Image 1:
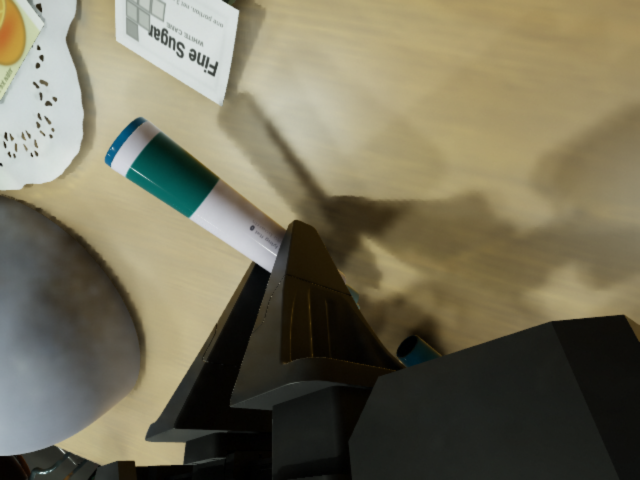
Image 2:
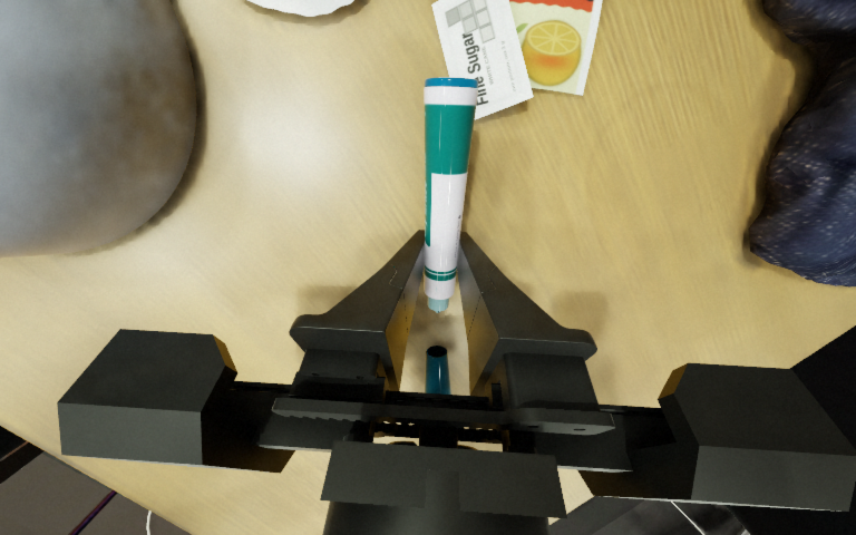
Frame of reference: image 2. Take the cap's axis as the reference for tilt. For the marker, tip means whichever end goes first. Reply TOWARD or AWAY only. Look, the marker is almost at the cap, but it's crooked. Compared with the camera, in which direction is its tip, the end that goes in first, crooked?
AWAY

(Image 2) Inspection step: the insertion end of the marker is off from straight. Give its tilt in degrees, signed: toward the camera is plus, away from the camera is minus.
-15°

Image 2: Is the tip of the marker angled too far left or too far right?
Too far left

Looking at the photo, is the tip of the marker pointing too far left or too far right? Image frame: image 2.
It's pointing too far left.

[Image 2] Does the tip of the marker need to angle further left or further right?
Further right

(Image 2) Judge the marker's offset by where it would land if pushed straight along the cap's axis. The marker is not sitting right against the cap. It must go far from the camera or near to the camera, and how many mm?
Far from the camera, by 6 mm.

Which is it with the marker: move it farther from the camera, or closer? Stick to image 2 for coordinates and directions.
Move it farther from the camera, 6 mm.

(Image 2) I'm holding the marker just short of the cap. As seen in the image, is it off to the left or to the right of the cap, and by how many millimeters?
To the right, 1 mm
